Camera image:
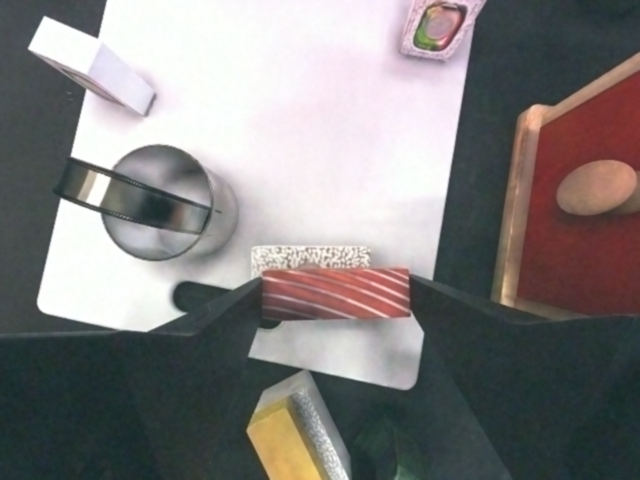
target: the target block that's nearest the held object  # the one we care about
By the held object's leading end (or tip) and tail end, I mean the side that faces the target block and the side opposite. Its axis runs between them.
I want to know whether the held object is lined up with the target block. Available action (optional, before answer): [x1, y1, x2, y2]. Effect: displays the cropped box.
[190, 150, 480, 440]
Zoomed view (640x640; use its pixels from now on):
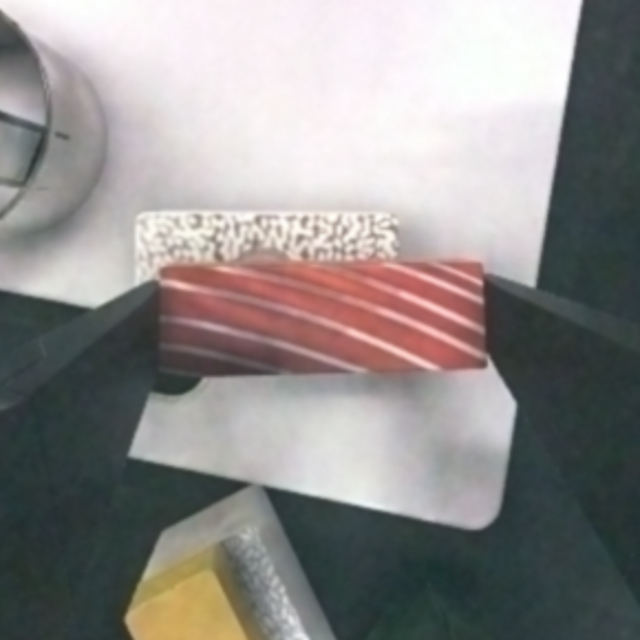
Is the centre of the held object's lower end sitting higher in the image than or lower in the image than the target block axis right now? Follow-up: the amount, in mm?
lower, 5.7 mm
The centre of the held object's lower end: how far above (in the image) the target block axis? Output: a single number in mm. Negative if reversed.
-5.7
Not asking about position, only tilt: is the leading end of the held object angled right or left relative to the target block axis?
left
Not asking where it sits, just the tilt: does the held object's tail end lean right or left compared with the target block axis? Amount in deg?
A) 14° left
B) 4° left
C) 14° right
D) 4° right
D
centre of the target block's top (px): (266, 282)
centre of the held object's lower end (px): (319, 308)
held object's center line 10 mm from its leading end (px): (325, 317)
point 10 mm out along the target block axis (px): (262, 288)
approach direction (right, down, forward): [0.03, 0.04, 1.00]
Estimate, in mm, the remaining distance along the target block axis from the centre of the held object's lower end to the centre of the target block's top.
Can't tell exactly from nearly end-on: probably 0 to 12 mm. A side view would help.
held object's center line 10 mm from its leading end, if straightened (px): (321, 317)
